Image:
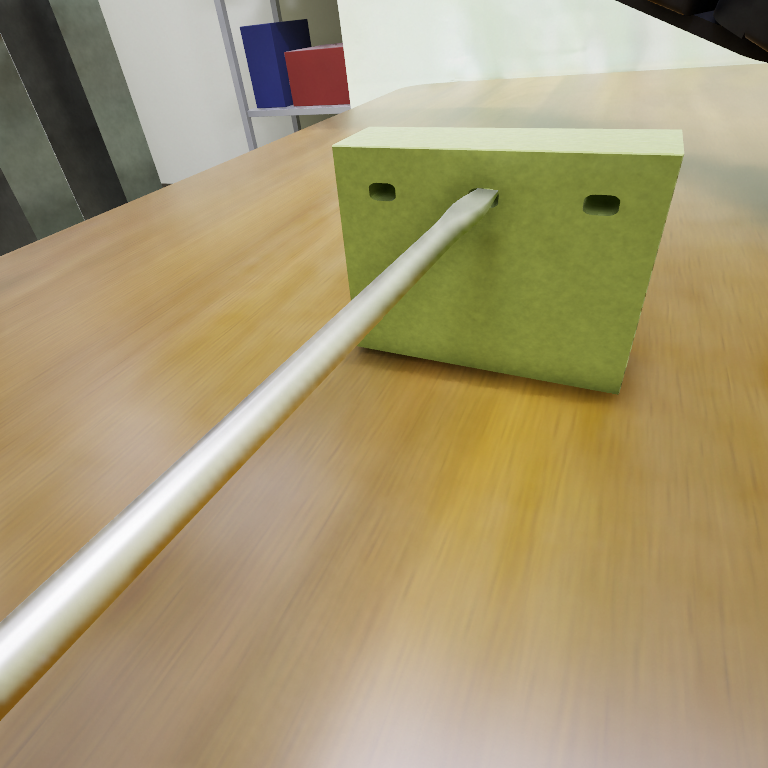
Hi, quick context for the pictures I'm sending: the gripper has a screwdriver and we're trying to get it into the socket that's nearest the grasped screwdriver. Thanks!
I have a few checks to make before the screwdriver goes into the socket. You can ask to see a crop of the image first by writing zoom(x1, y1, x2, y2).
zoom(440, 120, 560, 240)
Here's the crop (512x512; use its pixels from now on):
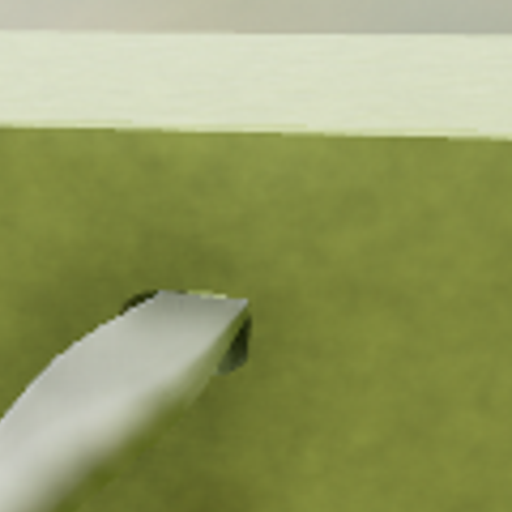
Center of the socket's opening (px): (183, 333)
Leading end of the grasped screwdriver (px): (205, 302)
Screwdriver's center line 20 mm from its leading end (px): (59, 445)
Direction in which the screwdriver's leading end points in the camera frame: [0.46, -0.57, 0.68]
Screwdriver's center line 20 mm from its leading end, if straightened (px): (87, 442)
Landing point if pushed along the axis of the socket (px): (228, 275)

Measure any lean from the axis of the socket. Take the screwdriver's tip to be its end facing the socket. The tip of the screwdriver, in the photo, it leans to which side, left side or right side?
right

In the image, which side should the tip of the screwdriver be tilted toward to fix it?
Left

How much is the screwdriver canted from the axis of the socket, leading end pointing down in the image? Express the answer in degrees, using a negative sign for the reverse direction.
-1.0

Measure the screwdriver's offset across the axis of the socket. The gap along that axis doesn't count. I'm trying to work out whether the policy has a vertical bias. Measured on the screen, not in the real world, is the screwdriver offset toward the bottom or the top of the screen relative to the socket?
Top

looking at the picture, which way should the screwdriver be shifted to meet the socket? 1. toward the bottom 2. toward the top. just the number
1
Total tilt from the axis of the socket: 3.7°
